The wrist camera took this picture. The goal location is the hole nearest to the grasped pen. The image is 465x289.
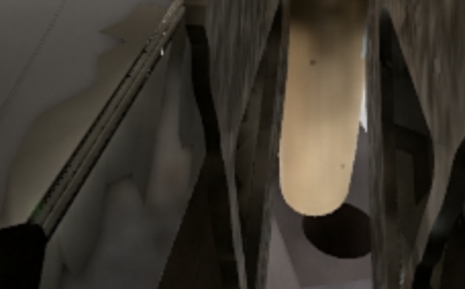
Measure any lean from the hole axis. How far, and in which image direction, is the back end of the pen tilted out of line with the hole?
8° to the left
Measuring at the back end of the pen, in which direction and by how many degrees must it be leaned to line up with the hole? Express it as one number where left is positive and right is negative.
-8°
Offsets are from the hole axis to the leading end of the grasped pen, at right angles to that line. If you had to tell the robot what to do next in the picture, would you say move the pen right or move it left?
I'd say move it right.
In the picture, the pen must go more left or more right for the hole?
More right
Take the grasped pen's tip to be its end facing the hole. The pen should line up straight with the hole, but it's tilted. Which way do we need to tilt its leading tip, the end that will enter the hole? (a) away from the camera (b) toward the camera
b
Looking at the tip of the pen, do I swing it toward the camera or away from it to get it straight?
Toward
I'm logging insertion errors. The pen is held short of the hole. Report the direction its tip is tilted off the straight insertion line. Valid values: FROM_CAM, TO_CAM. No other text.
FROM_CAM
